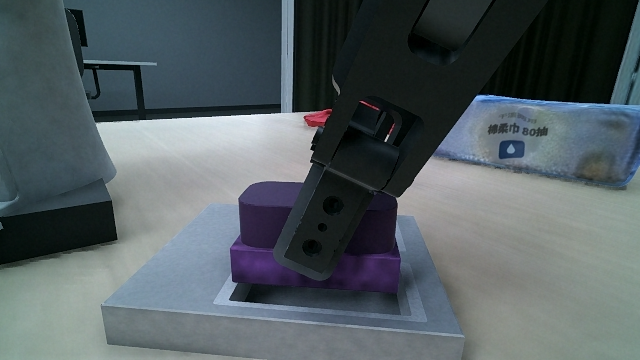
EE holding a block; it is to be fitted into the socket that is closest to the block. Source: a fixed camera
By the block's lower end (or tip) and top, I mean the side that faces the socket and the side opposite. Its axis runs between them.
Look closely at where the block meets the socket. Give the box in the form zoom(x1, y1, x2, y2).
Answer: zoom(190, 60, 490, 360)
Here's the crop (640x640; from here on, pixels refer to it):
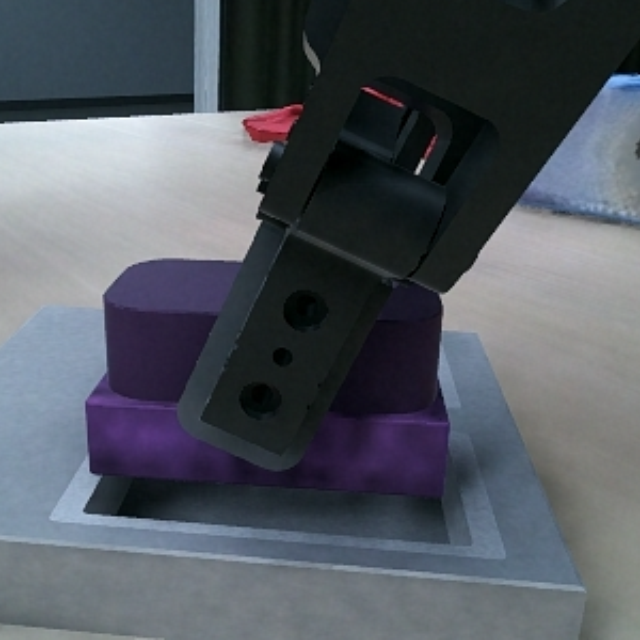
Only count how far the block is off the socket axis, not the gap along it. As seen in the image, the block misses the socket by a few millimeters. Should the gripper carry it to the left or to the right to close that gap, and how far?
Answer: To the right, 2.2 mm
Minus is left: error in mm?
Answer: -2.2 mm
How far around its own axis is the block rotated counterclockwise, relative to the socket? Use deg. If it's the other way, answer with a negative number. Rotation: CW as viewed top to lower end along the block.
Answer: -1
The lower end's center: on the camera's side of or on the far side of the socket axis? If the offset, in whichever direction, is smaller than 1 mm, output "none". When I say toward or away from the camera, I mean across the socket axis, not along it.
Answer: far side
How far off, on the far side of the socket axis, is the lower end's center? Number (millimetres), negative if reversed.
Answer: 7.7
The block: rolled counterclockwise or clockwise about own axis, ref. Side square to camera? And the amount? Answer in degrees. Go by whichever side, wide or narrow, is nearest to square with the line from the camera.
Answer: clockwise, 6°
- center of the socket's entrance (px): [282, 471]
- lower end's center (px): [271, 440]
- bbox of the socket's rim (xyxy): [81, 414, 473, 546]
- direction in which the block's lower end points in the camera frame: [-0.01, 0.95, 0.30]
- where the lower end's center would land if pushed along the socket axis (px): [271, 448]
